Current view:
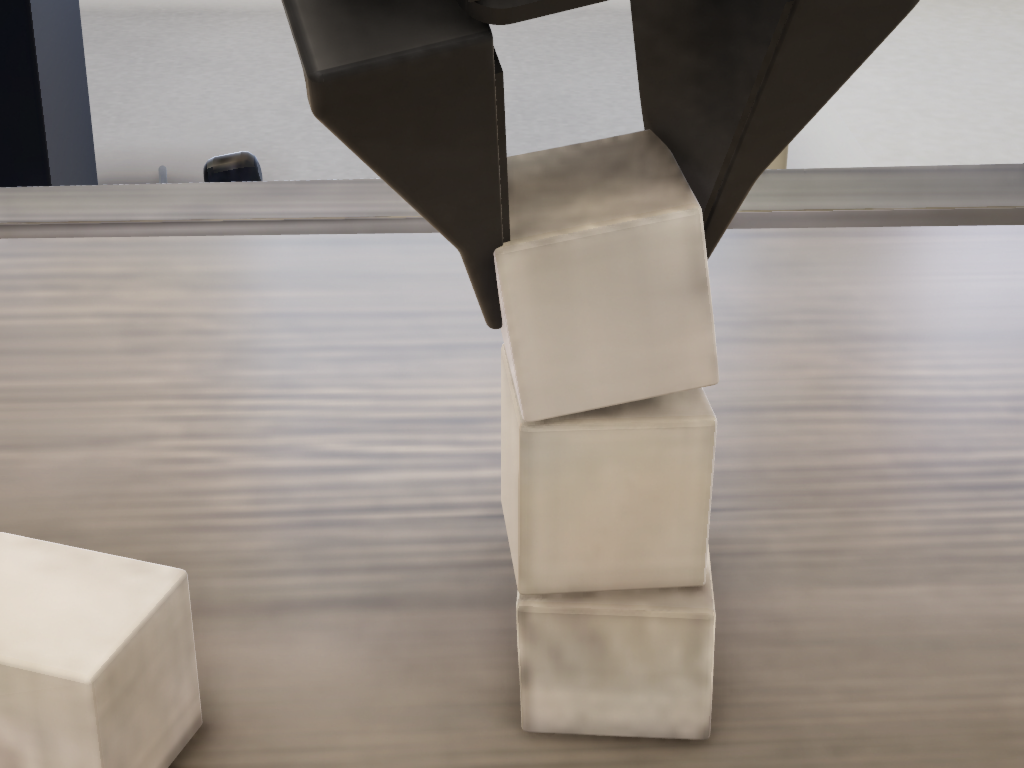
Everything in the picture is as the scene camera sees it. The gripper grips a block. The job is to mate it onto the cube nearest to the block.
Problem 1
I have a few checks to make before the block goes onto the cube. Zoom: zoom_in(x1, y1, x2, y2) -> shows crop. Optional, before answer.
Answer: zoom_in(370, 110, 800, 540)
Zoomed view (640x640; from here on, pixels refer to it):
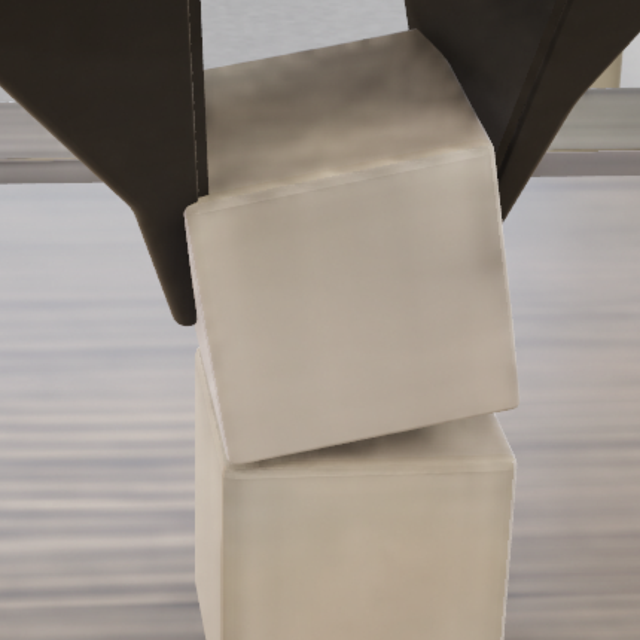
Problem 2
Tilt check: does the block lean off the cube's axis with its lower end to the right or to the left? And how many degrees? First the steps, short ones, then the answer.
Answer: Lower end at [351, 364]
20 mm back along its center line: [327, 190]
If it were straight, that would be at [358, 181]
The difference has a component of 30.9 px to the left
At about 10.25 px/mm, that's 30.9 / 10.25 = 3.0 mm
Its rear end leans asin(3.0 / 20) = 9° that way, so its lower end points to the right
Answer: 9° right
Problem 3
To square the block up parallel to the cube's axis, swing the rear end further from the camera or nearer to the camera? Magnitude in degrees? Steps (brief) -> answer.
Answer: If it were straight, the block would be seen about 64° from end-on
It's seen about 59° from end-on
Its rear end leans 64 - 59 = 5° nearer to the camera, so its lower end points further from the camera
Answer: 5° further
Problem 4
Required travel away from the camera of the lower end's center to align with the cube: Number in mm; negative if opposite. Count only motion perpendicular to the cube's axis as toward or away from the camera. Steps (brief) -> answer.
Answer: Lower end at [351, 364], cube at [350, 396]
Gap along the axis ≈ 3.9 mm
Pushed straight on, it lands at [350, 398]
Its miss has a component of 2.3 px nearer to the camera
Scale that way ≈ 4.42 px/mm
Offset = 2.3 / 4.42 = 0.5 mm
Answer: 0.5
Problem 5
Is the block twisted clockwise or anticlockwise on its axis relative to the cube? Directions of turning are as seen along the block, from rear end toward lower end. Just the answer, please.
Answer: Anticlockwise
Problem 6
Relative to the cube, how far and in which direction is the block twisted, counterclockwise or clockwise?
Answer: It's twisted 2° counterclockwise.
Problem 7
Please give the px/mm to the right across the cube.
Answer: 9.8
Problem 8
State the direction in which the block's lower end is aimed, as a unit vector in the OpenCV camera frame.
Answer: [0.14, 0.84, 0.52]
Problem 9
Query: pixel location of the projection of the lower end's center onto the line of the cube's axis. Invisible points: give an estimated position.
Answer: [351, 362]
